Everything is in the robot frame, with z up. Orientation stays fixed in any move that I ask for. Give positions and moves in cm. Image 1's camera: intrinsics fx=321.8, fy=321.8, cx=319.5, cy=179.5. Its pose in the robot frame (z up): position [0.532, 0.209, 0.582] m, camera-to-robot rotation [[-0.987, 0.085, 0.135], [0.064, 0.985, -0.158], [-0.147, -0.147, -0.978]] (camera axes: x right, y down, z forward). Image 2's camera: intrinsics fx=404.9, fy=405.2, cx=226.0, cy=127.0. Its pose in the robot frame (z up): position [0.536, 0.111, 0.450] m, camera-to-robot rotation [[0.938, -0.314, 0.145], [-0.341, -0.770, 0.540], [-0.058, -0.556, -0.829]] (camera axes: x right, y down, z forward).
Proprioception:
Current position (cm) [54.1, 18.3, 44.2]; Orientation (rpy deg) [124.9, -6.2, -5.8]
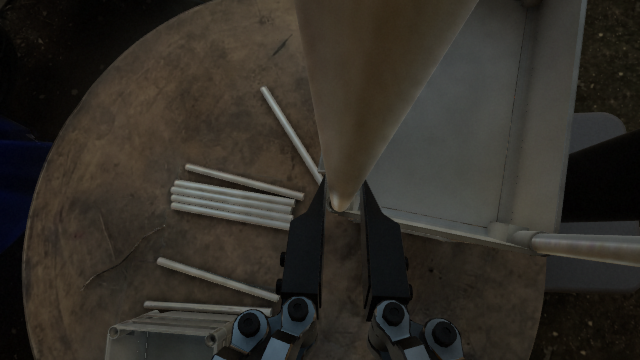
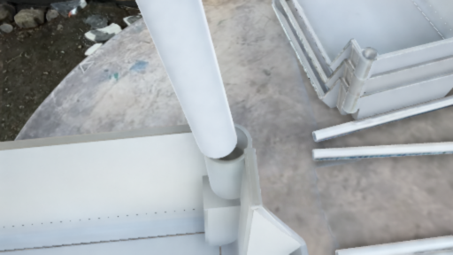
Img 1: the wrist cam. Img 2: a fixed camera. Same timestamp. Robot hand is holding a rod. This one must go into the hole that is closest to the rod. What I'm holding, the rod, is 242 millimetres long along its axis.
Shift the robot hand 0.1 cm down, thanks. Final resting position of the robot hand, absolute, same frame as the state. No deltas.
[54.1, 18.3, 44.1]

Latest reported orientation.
[124.9, -6.2, -5.8]

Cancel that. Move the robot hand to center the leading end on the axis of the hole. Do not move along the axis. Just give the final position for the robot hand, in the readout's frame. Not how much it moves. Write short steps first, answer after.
Now at [54.1, 18.3, 44.2]
Move by [0.3, -0.1, 0.0]
x: 54.1 + 0.3 = 54.4
y: 18.3 - 0.1 = 18.2
z: 44.2 + 0.0 = 44.2
=> [54.4, 18.2, 44.2]
